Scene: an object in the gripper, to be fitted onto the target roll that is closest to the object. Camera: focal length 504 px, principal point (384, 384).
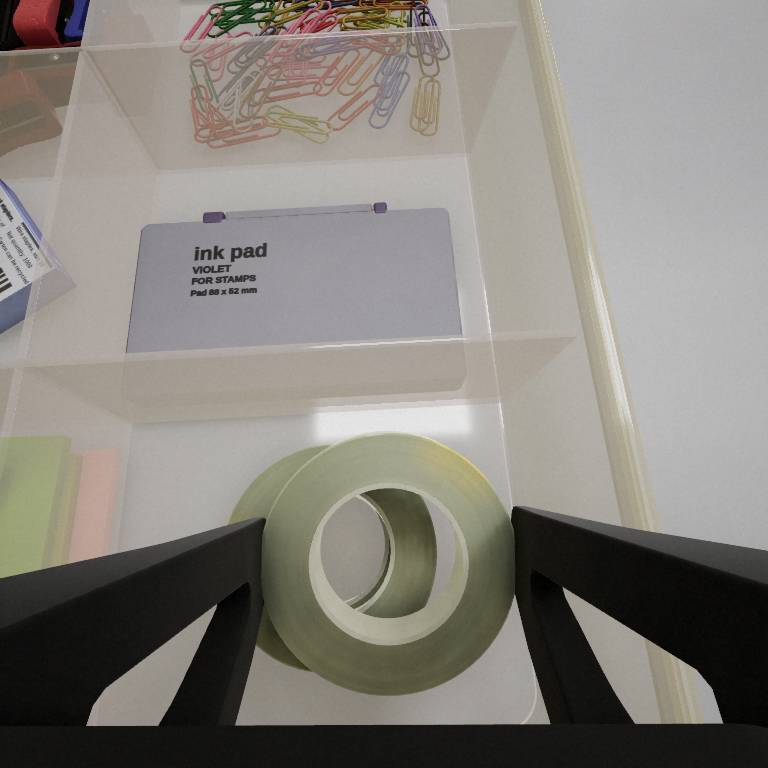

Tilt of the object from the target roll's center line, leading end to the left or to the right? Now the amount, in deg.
Left, 2 deg

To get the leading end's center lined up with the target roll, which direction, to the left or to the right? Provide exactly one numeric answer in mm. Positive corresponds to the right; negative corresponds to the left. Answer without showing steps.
-14.4

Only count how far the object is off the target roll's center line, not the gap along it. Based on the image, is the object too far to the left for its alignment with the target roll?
No

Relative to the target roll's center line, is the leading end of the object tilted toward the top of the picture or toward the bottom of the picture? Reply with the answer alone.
Up

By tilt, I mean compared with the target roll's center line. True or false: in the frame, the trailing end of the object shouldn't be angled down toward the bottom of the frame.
True
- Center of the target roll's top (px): (328, 550)
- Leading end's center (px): (388, 549)
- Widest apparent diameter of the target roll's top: 230 px
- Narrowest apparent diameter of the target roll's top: 215 px
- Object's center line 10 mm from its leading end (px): (388, 563)
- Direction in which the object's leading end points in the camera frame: [-0.01, 0.05, 1.00]

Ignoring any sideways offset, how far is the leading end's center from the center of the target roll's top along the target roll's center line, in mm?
Hard to tell when looking along the axis: about 0 to 14 mm. A side view would settle it.
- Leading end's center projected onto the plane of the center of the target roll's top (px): (388, 549)
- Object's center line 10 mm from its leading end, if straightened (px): (387, 548)
